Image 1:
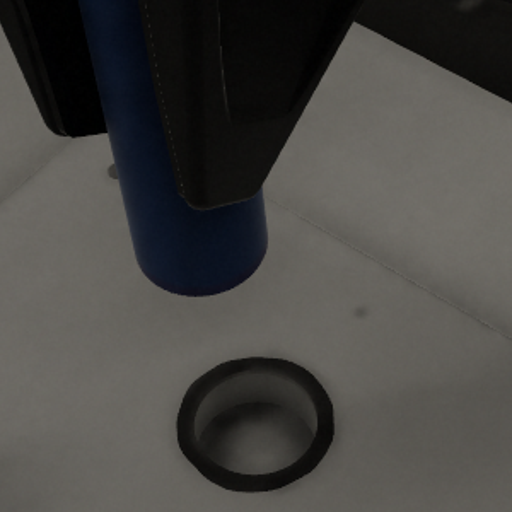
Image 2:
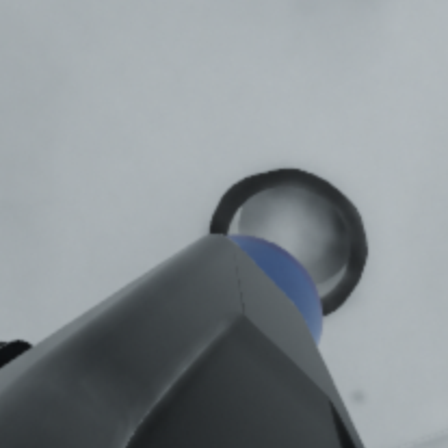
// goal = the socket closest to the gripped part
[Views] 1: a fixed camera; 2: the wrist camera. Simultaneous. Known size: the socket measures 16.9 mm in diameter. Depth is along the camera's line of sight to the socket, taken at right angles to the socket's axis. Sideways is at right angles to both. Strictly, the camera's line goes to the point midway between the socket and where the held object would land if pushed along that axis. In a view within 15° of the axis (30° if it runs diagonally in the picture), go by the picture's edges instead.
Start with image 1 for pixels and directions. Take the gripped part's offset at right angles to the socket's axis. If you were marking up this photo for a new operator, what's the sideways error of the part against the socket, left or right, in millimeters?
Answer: Left, 5.7 mm
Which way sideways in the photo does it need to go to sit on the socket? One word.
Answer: right
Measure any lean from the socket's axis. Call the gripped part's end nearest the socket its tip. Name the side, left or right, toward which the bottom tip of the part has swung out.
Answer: right
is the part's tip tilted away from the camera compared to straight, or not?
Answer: yes
